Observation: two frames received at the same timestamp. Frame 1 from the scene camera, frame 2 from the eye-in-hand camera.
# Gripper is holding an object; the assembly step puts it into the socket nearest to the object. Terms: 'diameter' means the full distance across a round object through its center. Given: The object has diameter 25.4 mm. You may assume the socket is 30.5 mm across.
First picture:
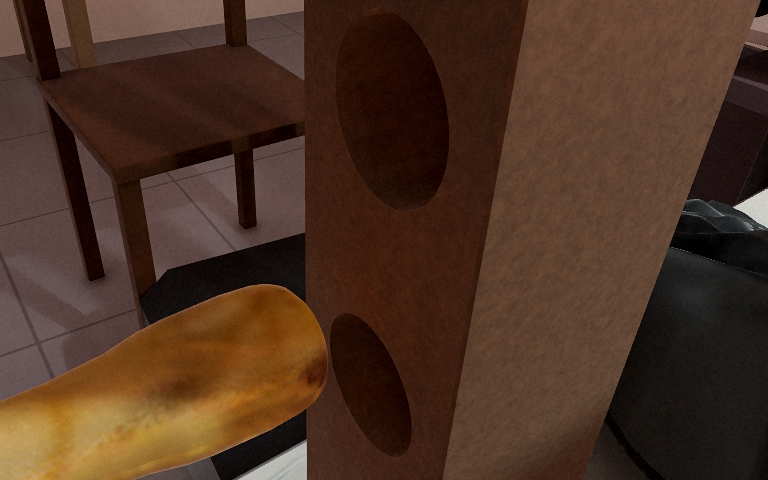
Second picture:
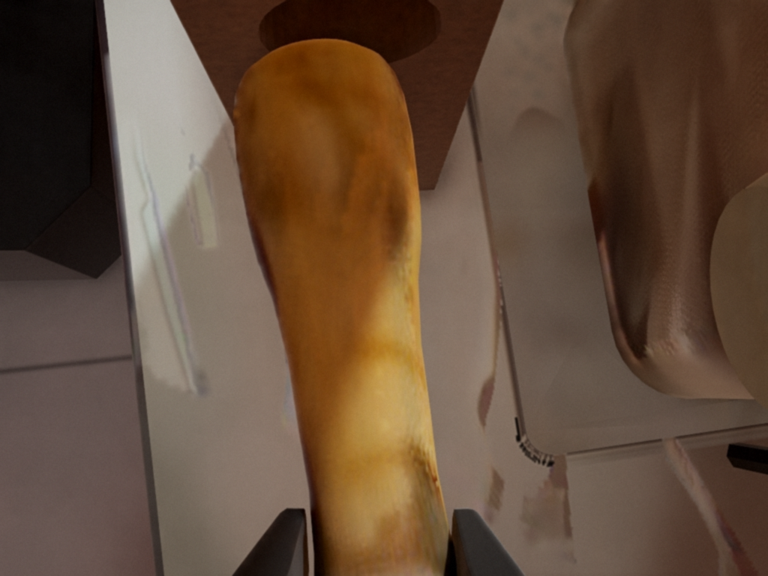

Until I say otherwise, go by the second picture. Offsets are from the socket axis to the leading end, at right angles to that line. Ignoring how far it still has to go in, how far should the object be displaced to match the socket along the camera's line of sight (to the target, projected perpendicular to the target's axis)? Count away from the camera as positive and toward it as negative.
+13.4 mm
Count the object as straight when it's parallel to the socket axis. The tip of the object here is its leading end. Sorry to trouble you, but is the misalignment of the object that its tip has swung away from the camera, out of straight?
Yes
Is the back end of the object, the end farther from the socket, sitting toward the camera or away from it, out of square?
Toward the camera
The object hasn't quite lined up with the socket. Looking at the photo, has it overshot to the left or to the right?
It has overshot to the left.
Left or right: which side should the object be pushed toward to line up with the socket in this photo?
right
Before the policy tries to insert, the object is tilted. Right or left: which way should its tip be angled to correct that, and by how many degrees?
Right, 4 degrees
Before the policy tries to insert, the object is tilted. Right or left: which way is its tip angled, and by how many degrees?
Left, 4 degrees
